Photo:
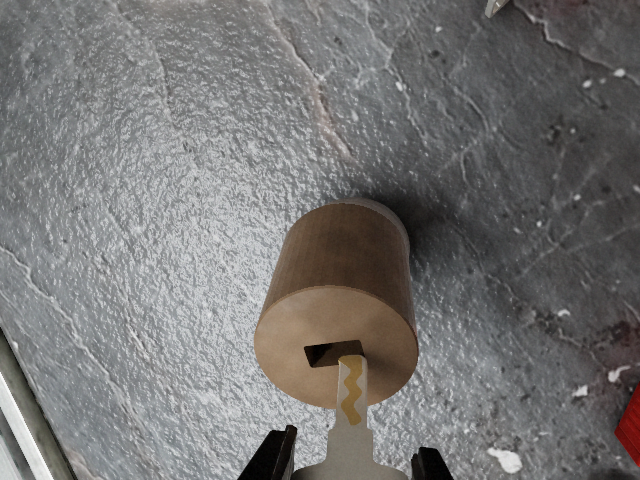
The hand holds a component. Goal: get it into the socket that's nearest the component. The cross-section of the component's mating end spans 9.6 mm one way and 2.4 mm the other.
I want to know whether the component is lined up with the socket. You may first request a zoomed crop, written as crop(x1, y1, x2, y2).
crop(260, 280, 440, 460)
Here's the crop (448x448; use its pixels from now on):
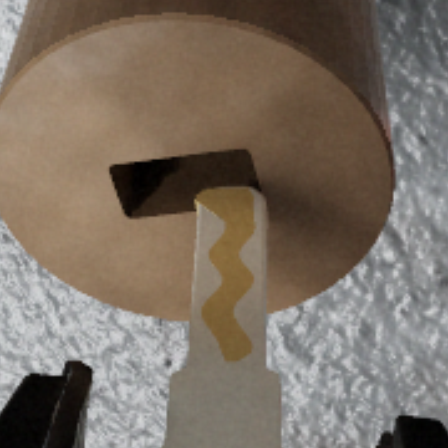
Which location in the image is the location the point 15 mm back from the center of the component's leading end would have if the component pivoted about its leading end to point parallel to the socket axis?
(224, 308)
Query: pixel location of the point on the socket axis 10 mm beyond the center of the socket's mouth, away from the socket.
(178, 257)
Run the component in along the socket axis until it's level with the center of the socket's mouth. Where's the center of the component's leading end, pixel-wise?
(231, 186)
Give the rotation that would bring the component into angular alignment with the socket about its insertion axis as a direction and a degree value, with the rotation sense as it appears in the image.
anticlockwise 8 deg
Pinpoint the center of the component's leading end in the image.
(231, 192)
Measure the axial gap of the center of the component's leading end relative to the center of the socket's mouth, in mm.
1 mm
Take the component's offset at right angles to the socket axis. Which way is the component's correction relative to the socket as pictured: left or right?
Left
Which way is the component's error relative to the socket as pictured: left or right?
Right
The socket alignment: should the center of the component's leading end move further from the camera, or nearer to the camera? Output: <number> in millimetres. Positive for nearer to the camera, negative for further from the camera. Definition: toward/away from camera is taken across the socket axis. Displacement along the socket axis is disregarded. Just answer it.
0
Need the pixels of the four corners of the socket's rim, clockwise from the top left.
(106, 165), (248, 147), (264, 203), (126, 219)
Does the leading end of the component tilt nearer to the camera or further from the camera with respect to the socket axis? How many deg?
0°
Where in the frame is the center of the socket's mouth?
(185, 184)
